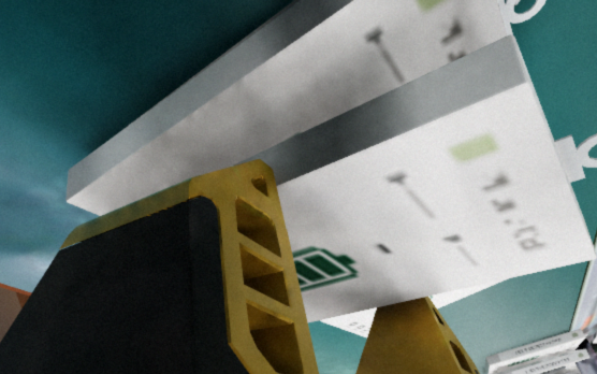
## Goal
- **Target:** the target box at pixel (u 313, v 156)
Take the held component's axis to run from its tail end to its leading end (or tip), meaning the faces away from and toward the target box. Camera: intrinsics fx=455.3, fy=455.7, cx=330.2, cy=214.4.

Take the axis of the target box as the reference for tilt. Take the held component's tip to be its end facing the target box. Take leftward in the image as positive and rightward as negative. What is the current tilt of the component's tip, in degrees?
-14°

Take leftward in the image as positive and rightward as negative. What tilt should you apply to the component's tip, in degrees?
14°

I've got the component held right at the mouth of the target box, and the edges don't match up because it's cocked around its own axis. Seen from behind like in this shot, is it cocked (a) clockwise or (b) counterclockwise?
b

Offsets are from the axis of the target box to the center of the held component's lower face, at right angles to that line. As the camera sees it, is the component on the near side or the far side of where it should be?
the far side

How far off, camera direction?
7 mm too far from the camera.

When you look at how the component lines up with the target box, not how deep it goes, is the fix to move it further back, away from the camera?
No
